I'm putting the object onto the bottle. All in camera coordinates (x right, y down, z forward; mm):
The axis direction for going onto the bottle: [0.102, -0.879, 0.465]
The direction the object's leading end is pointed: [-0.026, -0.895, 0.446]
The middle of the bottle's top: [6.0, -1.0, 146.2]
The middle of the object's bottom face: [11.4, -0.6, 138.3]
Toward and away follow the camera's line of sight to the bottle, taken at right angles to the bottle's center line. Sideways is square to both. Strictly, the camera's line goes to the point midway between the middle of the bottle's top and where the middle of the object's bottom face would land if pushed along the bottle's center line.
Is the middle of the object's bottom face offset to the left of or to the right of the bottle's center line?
Right

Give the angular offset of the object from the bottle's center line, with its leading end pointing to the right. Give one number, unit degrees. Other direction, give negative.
-7

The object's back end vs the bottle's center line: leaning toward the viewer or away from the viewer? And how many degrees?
Away, 2°

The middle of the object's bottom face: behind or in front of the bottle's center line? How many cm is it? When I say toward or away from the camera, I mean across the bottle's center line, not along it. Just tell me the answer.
In front, 0.67 cm
